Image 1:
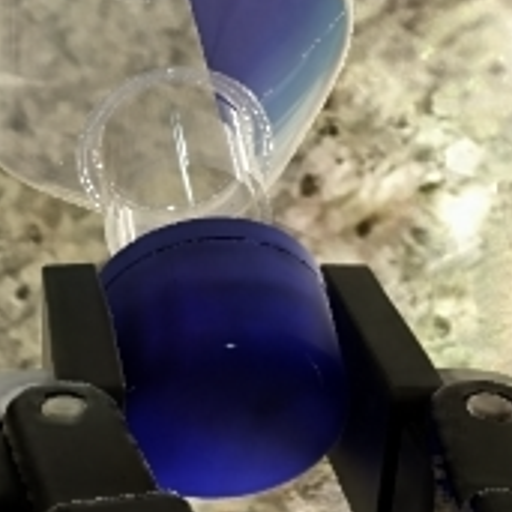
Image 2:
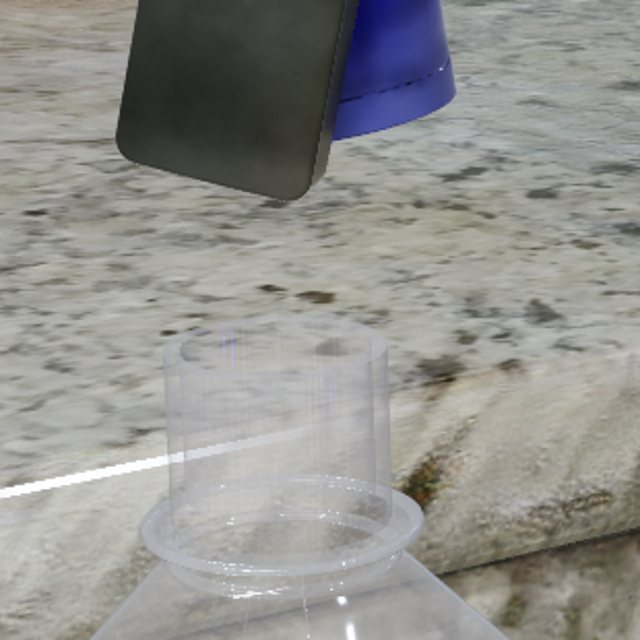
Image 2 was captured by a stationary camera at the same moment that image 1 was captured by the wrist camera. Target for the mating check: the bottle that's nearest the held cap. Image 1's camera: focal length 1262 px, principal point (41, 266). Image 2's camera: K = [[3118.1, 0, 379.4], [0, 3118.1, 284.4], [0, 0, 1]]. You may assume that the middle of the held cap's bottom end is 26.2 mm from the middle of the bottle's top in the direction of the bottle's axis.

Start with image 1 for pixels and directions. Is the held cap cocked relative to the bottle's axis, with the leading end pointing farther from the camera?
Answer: No
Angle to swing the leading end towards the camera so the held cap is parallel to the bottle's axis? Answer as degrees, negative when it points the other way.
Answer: -7.6
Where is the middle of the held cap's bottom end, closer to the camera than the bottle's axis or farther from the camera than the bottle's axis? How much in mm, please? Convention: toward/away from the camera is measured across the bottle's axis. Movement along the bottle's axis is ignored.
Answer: Closer, 6 mm
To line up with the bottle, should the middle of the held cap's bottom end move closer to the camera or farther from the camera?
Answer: Farther
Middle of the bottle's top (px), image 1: (188, 226)
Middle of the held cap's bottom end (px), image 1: (204, 303)
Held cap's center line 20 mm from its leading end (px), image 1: (224, 421)
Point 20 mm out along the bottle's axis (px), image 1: (203, 307)
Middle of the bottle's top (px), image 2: (275, 346)
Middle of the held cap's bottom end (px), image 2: (316, 117)
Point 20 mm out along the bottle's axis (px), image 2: (268, 173)
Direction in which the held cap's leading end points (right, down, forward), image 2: [0.16, 0.96, 0.24]
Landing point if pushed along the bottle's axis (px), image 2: (324, 345)
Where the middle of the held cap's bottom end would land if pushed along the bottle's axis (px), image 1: (183, 196)
